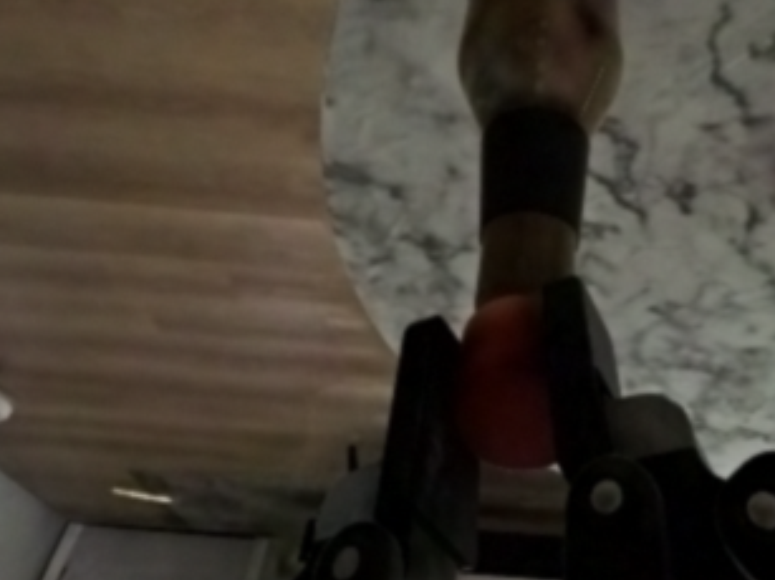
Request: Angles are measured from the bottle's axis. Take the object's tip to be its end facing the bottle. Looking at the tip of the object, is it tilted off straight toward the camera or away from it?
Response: Away

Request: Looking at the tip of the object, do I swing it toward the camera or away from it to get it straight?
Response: Toward

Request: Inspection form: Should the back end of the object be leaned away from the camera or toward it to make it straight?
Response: The back end should be leaned 22° away from the camera.

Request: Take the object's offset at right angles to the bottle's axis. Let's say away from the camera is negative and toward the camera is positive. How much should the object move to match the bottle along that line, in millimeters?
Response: +1.6 mm

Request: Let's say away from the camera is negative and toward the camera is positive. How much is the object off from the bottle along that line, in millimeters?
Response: -1.6 mm

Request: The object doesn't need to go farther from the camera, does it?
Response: No, it doesn't.
